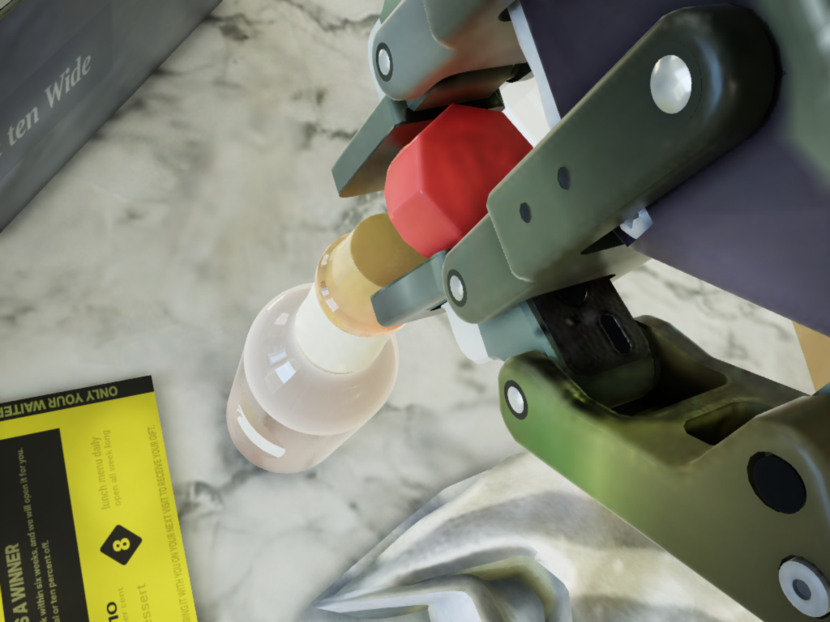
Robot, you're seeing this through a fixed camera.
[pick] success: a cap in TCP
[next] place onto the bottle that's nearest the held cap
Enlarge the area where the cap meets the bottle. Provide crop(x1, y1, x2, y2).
crop(250, 60, 560, 370)
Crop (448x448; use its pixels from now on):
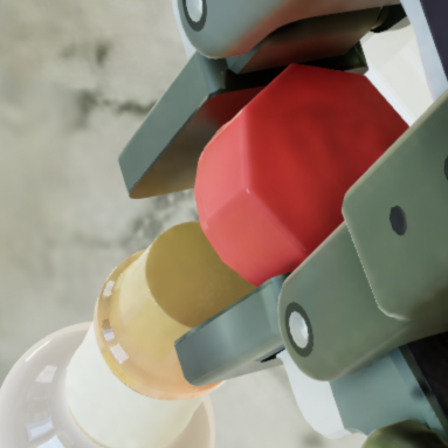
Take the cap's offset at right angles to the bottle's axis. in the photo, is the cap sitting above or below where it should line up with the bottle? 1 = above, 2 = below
2
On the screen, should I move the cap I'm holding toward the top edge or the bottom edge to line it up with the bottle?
top
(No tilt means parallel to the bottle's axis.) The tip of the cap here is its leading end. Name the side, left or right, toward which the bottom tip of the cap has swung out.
left
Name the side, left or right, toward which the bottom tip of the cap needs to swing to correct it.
right
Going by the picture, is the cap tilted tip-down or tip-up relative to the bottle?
tip-up
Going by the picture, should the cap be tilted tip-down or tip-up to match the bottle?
tip-down
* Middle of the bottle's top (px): (203, 274)
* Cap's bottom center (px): (281, 201)
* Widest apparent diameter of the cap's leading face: 190 px
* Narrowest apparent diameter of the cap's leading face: 161 px
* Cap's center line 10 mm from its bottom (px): (318, 174)
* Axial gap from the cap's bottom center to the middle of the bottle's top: 33.5 mm
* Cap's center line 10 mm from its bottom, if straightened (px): (308, 163)
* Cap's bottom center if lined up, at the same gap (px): (270, 169)
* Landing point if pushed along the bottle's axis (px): (212, 302)
